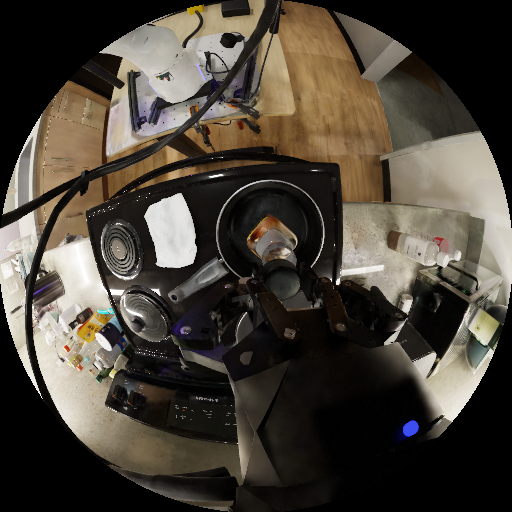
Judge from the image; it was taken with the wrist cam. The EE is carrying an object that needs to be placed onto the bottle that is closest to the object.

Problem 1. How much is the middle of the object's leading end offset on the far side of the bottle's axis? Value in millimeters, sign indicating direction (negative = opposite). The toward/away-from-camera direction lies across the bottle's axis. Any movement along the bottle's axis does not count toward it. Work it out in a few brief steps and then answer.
Leading end at x=279, y=275, bottle at x=280, y=262
Gap along the axis ≈ 4.7 mm
Pushed straight on, it lands at x=278, y=273
Its miss has a component of 10.6 px away from the camera
Scale that way ≈ 0.91 px/mm
Offset = 10.6 / 0.91 = 11.6 mm
Answer: 11.6

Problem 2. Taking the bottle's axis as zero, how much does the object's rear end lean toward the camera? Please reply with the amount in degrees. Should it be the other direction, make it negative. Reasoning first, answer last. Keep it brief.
Leading end at x=279, y=275
10 mm back along its center line: x=280, y=280
If it were straight, that would be at x=280, y=279
The difference has a component of 0.8 px away from the camera
At about 0.94 px/mm, that's 0.8 / 0.94 = 0.9 mm
Its rear end leans asin(0.9 / 10) = 5° that way, so its leading end points toward the camera
Answer: -5

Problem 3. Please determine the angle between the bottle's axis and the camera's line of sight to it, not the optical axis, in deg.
20°

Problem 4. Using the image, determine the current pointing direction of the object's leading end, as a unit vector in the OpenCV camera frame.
[-0.01, -0.37, 0.93]

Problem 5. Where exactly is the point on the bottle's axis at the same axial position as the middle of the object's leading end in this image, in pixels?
x=280, y=264
